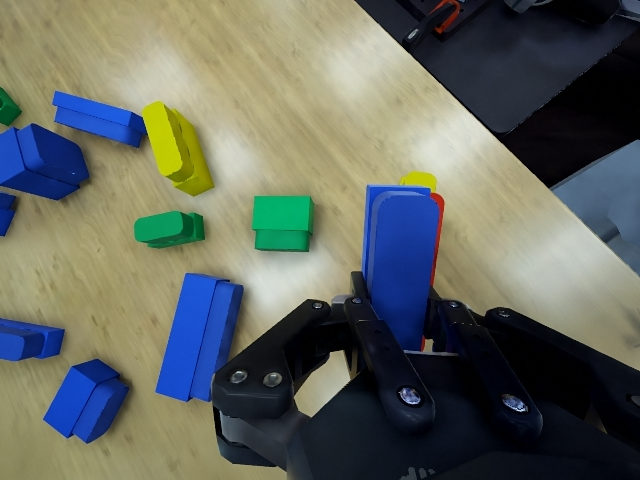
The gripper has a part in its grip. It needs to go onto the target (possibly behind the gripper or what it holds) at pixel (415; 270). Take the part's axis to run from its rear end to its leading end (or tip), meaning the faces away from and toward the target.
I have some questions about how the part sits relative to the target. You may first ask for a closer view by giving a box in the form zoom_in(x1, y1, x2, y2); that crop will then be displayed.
zoom_in(180, 110, 530, 460)
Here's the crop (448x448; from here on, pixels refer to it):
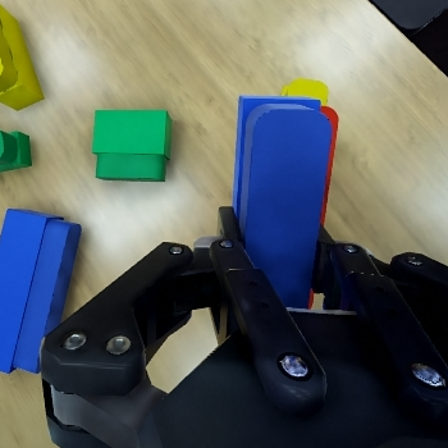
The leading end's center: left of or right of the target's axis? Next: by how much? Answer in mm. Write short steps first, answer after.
Leading end at (262, 223), target at (301, 205)
Gap along the axis ≈ 27.7 mm
Pushed straight on, it lands at (257, 222)
Its miss has a component of 44.7 px left
Scale that way ≈ 1.76 px/mm
Offset = 44.7 / 1.76 = 25.4 mm
Answer: 25.4 mm left
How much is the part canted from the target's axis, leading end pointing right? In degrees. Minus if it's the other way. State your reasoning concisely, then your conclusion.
Leading end at (262, 223)
30 mm back along its center line: (273, 253)
If it were straight, that would be at (269, 224)
The difference has a component of 4.2 px right
At about 2.42 px/mm, that's 4.2 / 2.42 = 1.7 mm
Its rear end leans asin(1.7 / 30) = 3° that way, so its leading end points left
Answer: -3
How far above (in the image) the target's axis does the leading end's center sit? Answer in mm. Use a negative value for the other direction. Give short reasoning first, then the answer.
Leading end at (262, 223), target at (301, 205)
Gap along the axis ≈ 27.7 mm
Pushed straight on, it lands at (257, 222)
Its miss has a component of 16.9 px down in the image
Scale that way ≈ 1.72 px/mm
Offset = 16.9 / 1.72 = 9.8 mm
Answer: -9.8
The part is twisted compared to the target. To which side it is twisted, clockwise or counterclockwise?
Counterclockwise
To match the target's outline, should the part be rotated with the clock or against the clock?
with
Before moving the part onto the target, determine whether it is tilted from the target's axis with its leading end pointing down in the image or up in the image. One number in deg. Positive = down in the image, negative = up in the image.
-24
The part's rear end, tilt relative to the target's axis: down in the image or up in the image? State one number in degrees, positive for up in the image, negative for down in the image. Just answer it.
-24
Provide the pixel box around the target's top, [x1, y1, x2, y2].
[262, 103, 338, 314]
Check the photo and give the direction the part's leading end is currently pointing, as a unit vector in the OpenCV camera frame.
[0.07, -0.27, 0.96]
